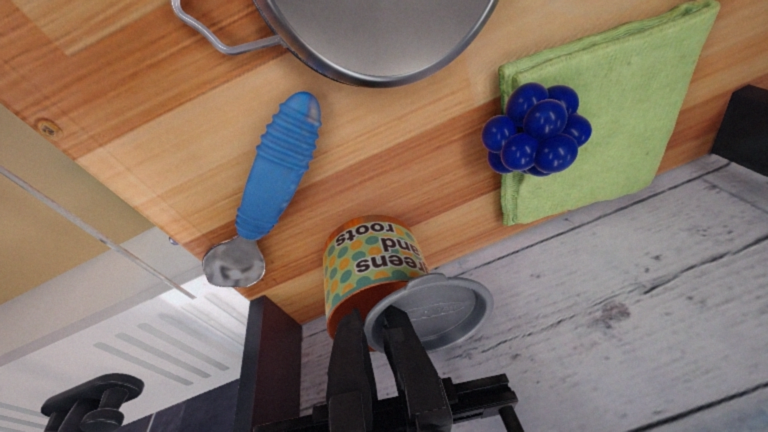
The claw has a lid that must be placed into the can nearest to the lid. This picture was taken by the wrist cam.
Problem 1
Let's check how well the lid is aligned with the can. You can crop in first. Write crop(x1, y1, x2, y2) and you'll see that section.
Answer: crop(300, 50, 670, 420)
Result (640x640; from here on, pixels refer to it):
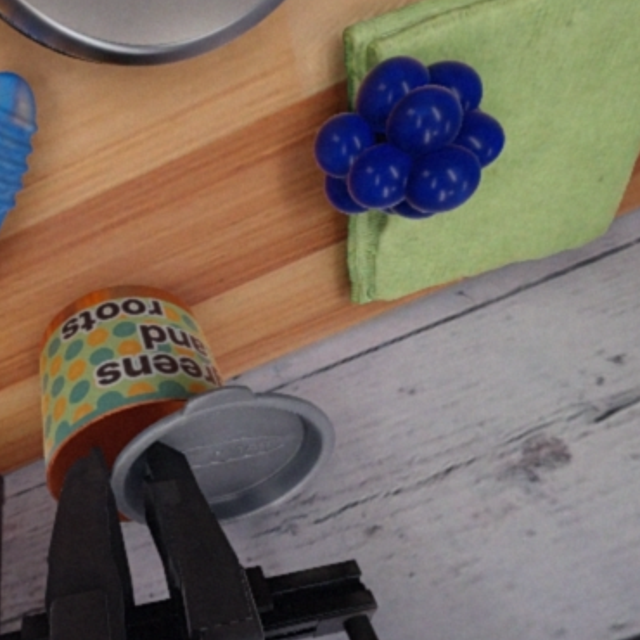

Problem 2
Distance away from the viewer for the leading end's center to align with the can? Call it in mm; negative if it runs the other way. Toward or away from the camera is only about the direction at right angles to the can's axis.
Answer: 6.6

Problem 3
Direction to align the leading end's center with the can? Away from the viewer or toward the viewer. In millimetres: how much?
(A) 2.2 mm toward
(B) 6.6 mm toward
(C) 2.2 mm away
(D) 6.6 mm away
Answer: D

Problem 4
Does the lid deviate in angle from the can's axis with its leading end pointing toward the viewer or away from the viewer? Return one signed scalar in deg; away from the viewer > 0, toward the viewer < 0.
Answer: -1

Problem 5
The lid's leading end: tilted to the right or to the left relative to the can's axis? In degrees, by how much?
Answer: 1° right
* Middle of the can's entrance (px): (149, 467)
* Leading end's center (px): (217, 452)
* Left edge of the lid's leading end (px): (129, 476)
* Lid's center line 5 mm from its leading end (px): (222, 467)
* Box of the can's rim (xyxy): [50, 401, 243, 520]
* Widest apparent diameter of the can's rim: 197 px
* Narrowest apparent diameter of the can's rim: 110 px
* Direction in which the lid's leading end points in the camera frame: [-0.17, -0.63, 0.76]
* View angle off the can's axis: 58°
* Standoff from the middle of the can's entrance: 5.6 mm
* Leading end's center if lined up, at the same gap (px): (153, 483)
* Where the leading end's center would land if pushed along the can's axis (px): (212, 436)
